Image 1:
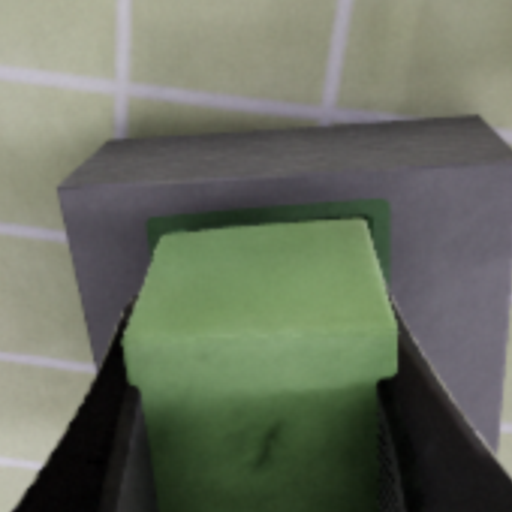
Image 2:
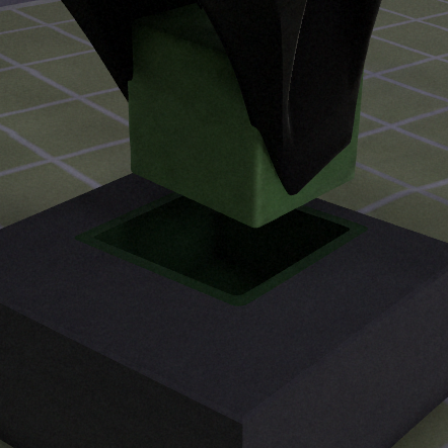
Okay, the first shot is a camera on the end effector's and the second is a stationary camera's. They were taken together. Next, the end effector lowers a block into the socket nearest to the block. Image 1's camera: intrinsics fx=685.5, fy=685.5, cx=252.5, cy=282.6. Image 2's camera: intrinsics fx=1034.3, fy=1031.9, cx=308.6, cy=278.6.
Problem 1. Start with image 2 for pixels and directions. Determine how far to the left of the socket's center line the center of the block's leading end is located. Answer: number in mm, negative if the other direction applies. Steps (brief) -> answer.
Leading end at x=244, y=174, socket at x=224, y=232
Gap along the axis ≈ 12.0 mm
Pushed straight in, it lands at x=244, y=223
Its miss has a component of 19.7 px to the right
Scale that way ≈ 4.54 px/mm
Offset = 19.7 / 4.54 = 4.3 mm
=> -4.3
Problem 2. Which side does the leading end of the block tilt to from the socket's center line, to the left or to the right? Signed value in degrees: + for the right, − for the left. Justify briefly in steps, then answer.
Leading end at x=244, y=174
10 mm back along its center line: x=247, y=131
If it were straight, that would be at x=244, y=130
The difference has a component of 2.3 px to the right
At about 4.71 px/mm, that's 2.3 / 4.71 = 0.5 mm
Its rear end leans asin(0.5 / 10) = 3° that way, so its leading end points to the left
=> -3
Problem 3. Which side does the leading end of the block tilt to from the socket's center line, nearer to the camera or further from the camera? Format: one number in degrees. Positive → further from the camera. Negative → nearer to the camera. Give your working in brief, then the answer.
If it were straight, the block would be seen about 66° from end-on
It's seen about 64° from end-on
Its rear end leans 66 - 64 = 2° nearer to the camera, so its leading end points further from the camera
=> +2
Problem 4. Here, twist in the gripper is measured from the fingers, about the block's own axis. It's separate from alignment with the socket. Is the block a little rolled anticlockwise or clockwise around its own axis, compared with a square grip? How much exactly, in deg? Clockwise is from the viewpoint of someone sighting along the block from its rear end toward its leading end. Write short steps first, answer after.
Across its leading end, its midline runs from x=185, y=148 to x=308, y=202
Square in the fingers, that would run from x=184, y=148 to x=309, y=201
So it's rolled about 1° clockwise
=> 1° clockwise
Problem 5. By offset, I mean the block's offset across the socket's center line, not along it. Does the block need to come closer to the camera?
Yes.
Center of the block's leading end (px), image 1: x=266, y=314
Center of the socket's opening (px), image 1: x=271, y=314
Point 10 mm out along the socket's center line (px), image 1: x=268, y=339
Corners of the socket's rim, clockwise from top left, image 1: x=158, y=225, x=373, y=214, x=375, y=395, x=184, y=399
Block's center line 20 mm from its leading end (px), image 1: x=266, y=376
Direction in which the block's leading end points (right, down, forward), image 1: [0.02, -0.43, 0.90]
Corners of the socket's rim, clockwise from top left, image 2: x=92, y=237, x=214, y=180, x=352, y=228, x=237, y=298
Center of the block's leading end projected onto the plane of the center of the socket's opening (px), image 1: x=270, y=285
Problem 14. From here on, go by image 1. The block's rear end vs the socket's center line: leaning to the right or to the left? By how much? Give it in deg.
4° right
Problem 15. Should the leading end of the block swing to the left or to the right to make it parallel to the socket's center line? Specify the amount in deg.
4° right
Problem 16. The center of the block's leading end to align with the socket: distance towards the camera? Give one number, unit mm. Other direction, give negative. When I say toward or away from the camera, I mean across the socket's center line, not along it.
-6.3
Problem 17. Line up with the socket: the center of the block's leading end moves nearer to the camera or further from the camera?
Further
